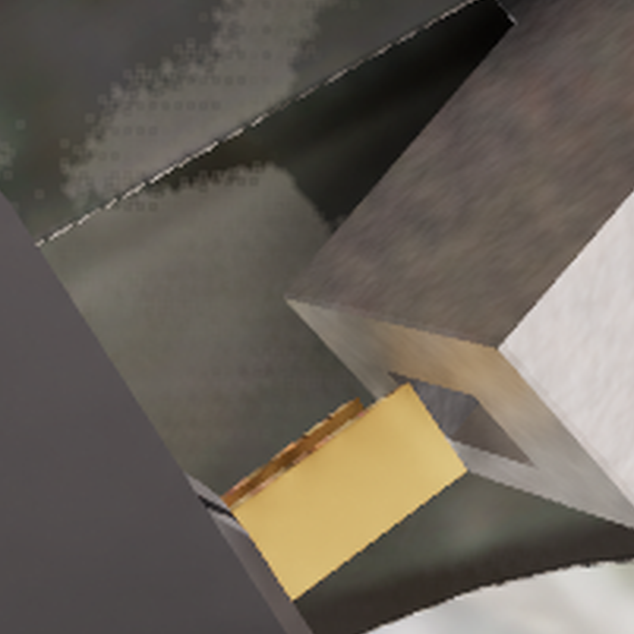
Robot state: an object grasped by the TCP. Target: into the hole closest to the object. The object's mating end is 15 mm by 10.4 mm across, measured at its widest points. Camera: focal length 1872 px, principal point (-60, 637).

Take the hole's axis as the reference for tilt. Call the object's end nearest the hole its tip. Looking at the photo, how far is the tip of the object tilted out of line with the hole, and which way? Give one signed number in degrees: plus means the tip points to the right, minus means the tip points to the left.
12°
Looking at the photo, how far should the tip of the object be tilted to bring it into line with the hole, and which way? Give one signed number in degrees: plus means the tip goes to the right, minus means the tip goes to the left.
-12°
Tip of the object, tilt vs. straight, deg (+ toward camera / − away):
-10°
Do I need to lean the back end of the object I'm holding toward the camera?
No.
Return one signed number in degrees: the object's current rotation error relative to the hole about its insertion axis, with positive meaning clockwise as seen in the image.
-18
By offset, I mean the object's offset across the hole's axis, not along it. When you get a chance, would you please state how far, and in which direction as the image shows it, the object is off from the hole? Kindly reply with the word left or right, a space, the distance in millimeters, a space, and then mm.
left 3 mm
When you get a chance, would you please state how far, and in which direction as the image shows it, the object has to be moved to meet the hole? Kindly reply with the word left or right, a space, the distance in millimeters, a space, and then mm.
right 3 mm
